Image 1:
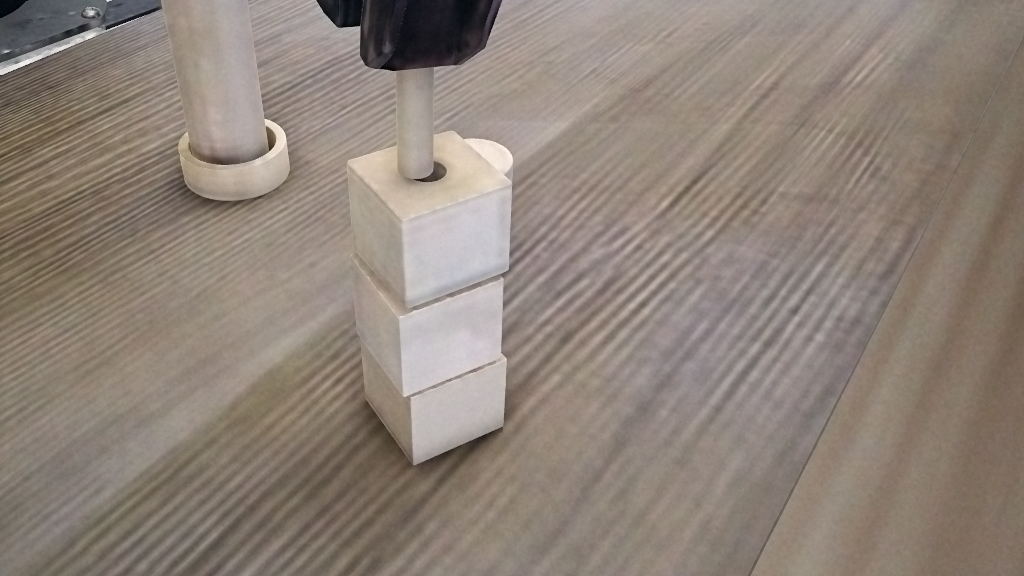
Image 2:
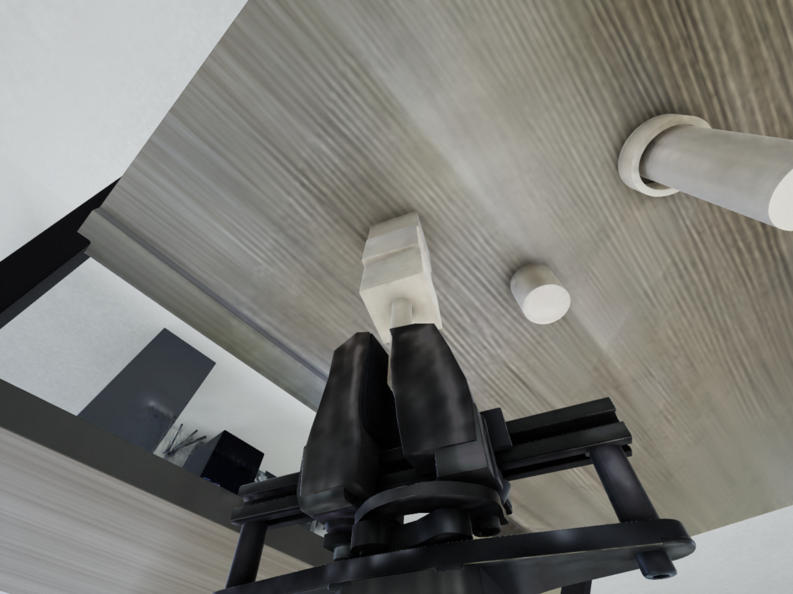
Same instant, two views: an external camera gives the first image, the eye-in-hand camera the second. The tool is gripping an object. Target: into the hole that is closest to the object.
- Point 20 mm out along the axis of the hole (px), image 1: (425, 96)
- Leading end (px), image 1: (415, 170)
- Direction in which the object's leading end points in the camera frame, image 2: [0.02, -0.53, 0.85]
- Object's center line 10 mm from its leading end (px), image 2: (401, 318)
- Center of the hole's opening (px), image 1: (427, 170)
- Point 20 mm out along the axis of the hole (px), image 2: (402, 337)
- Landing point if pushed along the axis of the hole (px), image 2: (401, 304)
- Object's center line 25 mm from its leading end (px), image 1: (414, 75)
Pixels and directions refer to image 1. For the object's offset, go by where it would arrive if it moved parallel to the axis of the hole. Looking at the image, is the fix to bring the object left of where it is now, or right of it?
The fix is to bring it right.
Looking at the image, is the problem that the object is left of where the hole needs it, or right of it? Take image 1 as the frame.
It's left of it.
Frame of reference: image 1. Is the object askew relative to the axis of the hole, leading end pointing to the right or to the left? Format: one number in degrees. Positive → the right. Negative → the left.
-1
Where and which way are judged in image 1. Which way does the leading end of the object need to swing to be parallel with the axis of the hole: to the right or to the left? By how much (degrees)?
Right, 1°
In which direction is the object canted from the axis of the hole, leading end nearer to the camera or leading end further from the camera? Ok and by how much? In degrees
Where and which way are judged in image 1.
0°
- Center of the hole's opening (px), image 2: (402, 310)
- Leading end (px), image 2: (401, 305)
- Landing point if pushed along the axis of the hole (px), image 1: (415, 172)
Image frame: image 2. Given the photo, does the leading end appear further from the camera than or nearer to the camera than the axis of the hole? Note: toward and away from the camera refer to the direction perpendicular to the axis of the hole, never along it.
Nearer
